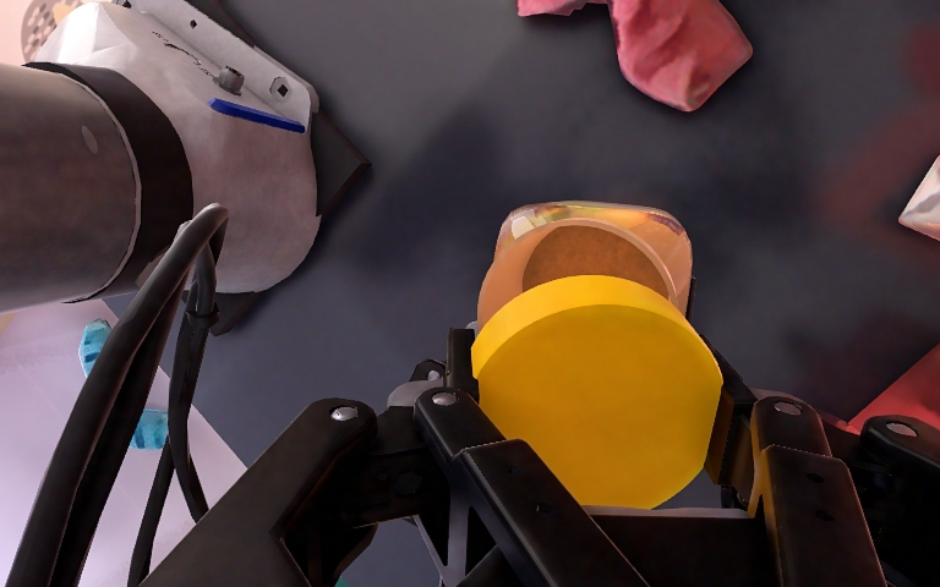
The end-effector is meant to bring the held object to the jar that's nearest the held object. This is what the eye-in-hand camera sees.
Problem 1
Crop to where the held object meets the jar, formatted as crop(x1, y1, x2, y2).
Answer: crop(350, 100, 810, 560)
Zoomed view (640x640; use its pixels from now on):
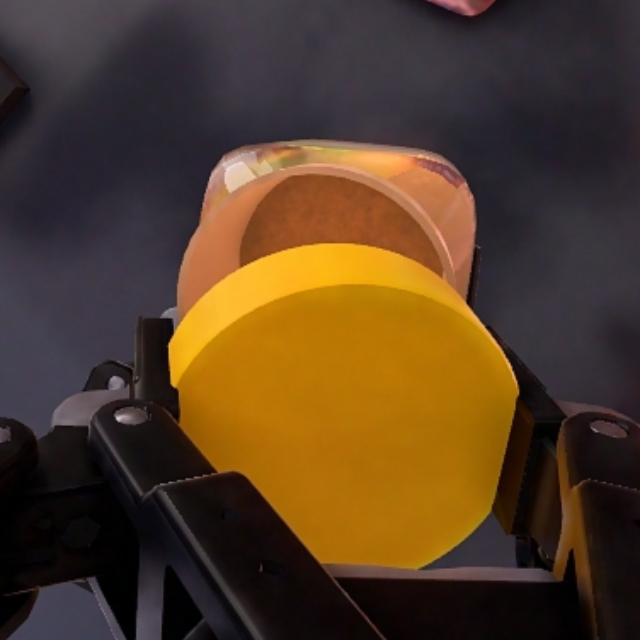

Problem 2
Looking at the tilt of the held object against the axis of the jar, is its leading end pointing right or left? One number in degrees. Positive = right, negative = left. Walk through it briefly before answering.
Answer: Leading end at [323, 398]
10 mm back along its center line: [333, 430]
If it were straight, that would be at [316, 416]
The difference has a component of 17.6 px right
At about 6.12 px/mm, that's 17.6 / 6.12 = 2.9 mm
Its tail end leans asin(2.9 / 10) = 17° that way, so its leading end points left
Final answer: -17

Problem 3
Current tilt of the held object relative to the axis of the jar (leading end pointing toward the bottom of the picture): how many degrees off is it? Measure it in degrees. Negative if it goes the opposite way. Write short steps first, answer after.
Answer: Leading end at [323, 398]
10 mm back along its center line: [333, 430]
If it were straight, that would be at [316, 416]
The difference has a component of 13.9 px toward the bottom of the picture
At about 5.8 px/mm, that's 13.9 / 5.8 = 2.4 mm
Its tail end leans asin(2.4 / 10) = 14° that way, so its leading end points toward the top of the picture
Final answer: -14

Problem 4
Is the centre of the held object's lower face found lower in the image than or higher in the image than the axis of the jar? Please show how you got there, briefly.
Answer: Leading end at [323, 398], jar at [311, 306]
Gap along the axis ≈ 15.4 mm
Pushed straight on, it lands at [332, 375]
Its miss has a component of 67.7 px toward the bottom of the picture
Scale that way ≈ 5.06 px/mm
Offset = 67.7 / 5.06 = 13.4 mm
Final answer: lower
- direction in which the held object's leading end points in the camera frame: [-0.01, -0.39, 0.92]
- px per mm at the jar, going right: 5.2
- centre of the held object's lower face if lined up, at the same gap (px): [299, 322]
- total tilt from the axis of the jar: 22°
